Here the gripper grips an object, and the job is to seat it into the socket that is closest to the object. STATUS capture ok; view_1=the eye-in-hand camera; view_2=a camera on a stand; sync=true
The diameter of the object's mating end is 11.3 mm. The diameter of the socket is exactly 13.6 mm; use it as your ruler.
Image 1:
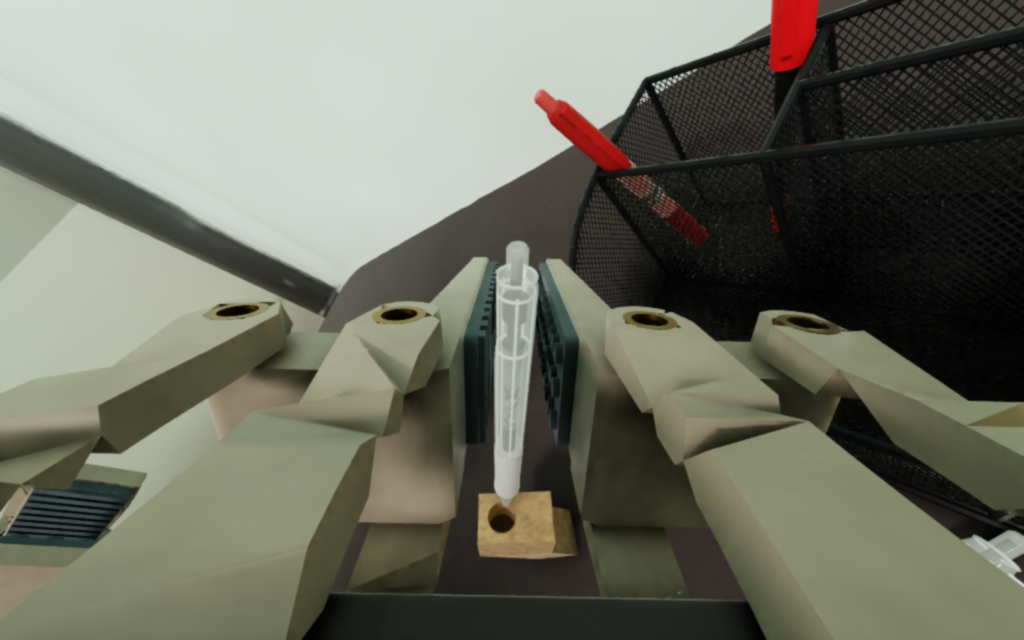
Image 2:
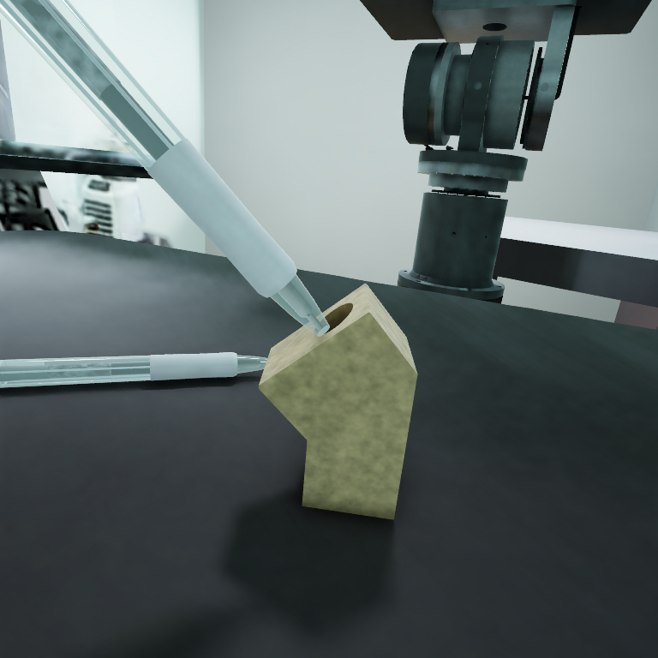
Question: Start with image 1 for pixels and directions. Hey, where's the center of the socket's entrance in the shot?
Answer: (501, 517)

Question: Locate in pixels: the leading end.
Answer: (506, 502)

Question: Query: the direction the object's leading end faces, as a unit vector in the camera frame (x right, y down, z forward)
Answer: [-0.03, 0.75, 0.67]

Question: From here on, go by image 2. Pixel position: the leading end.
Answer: (323, 330)

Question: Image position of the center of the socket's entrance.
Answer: (333, 319)

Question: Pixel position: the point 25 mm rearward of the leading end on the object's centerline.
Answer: (259, 259)

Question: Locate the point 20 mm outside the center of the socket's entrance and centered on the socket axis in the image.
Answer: (287, 262)

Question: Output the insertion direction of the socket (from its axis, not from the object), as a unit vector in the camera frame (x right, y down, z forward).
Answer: [0.60, 0.73, 0.31]

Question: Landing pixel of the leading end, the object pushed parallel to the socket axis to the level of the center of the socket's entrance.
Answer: (325, 333)

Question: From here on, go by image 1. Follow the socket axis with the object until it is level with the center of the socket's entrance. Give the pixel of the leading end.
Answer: (506, 502)

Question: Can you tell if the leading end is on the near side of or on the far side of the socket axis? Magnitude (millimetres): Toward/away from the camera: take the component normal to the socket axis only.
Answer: 6.5 mm to the far side

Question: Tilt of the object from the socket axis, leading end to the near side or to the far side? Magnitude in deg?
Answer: 3° to the near side

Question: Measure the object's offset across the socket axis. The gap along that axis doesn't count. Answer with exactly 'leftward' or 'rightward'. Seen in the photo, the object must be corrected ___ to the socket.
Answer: leftward

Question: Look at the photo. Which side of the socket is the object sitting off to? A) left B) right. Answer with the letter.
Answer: B

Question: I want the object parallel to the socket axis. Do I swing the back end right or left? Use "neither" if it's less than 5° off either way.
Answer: neither
